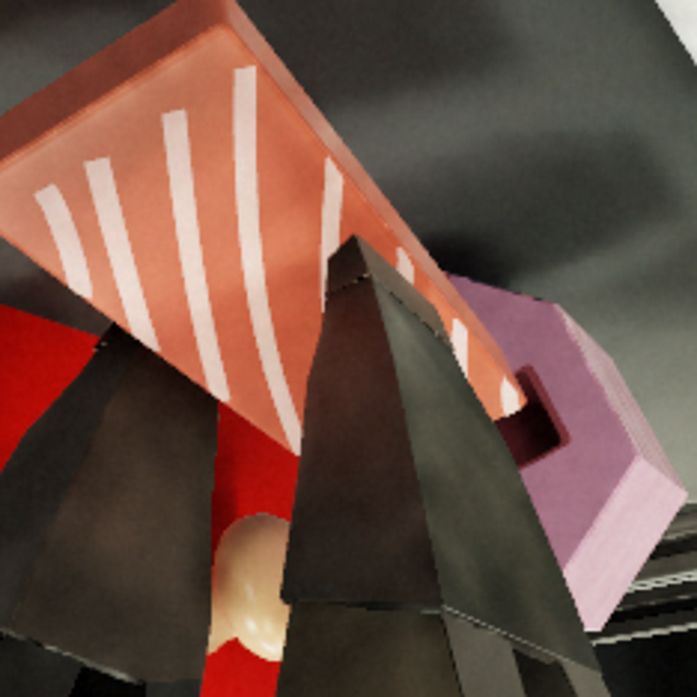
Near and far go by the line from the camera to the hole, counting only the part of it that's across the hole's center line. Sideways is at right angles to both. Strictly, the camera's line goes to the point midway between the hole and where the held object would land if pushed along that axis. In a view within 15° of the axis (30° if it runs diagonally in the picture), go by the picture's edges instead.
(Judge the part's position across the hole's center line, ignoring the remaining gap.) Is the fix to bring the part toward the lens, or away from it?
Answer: Away from the lens, 5.6 mm.
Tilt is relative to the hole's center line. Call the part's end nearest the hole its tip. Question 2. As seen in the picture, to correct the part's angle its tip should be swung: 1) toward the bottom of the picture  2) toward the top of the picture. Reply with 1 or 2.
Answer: 2
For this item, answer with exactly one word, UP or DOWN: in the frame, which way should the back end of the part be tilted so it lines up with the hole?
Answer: DOWN
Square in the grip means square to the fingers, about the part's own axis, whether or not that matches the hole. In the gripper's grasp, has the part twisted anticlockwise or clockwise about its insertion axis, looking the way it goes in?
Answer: Anticlockwise
